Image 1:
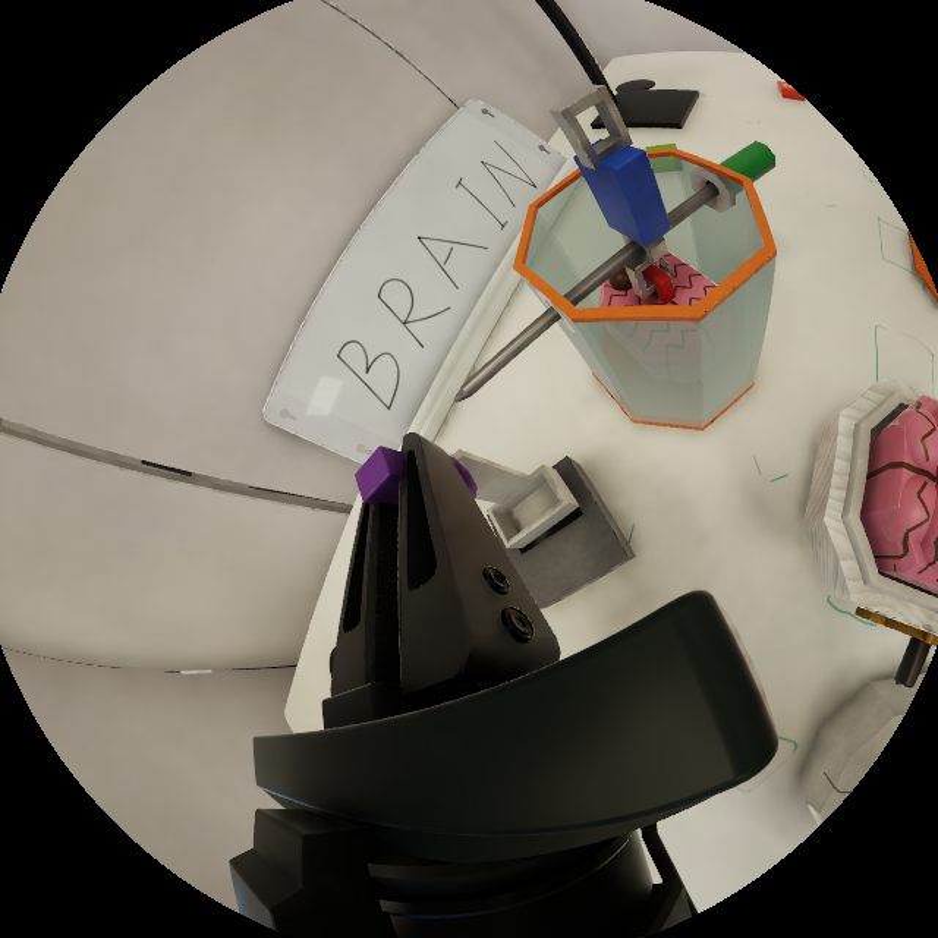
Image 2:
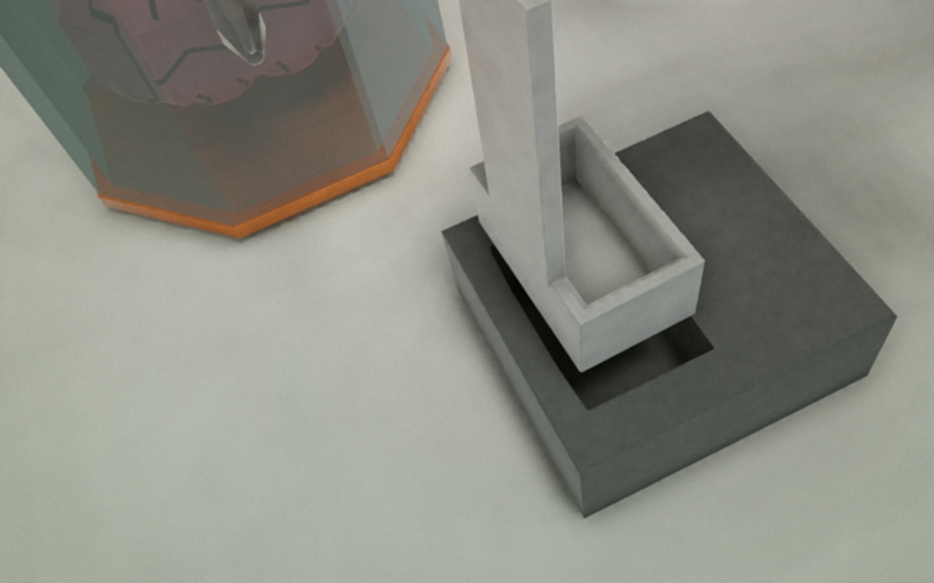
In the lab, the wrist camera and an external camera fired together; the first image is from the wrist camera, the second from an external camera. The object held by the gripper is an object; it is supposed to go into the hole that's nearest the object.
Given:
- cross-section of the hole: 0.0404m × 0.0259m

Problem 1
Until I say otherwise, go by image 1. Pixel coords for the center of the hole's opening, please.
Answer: (540, 515)
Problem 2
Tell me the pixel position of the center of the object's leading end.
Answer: (539, 509)
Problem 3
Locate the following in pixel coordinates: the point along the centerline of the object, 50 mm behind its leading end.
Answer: (485, 498)
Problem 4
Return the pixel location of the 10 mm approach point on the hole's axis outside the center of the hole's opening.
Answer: (532, 513)
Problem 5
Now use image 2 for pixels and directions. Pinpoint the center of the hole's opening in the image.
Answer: (593, 295)
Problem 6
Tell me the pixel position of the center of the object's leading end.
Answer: (581, 265)
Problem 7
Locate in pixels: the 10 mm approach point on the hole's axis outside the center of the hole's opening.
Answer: (592, 265)
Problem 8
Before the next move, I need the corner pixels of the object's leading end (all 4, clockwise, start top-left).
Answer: (478, 221), (582, 171), (696, 313), (580, 373)
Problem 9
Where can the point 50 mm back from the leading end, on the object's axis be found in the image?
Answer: (577, 55)
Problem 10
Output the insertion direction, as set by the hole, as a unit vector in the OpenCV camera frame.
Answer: [0.14, 0.54, 0.83]
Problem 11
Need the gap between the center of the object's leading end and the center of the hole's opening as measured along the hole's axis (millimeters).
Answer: 6.7 mm
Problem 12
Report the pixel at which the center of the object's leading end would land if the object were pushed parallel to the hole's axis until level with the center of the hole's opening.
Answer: (582, 285)
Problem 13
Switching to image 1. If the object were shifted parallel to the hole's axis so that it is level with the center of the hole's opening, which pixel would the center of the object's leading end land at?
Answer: (544, 511)
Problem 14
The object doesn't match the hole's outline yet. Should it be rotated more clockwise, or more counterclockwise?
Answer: It should be rotated more clockwise.
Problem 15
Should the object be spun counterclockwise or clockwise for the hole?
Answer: Clockwise
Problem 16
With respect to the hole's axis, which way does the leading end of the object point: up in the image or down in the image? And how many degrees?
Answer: up, 1.3°
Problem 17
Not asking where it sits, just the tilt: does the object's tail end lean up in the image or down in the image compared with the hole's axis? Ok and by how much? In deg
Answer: down, 1.3°
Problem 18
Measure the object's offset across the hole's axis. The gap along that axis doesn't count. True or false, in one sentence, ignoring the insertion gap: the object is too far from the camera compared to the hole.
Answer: False, it is not too far from the camera.
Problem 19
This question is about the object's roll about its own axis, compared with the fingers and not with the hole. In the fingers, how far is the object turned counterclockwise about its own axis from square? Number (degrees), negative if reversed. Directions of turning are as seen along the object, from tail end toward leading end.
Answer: 1.0
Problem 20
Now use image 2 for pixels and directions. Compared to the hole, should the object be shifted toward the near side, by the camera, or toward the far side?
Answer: Toward the near side, 2.5 mm.
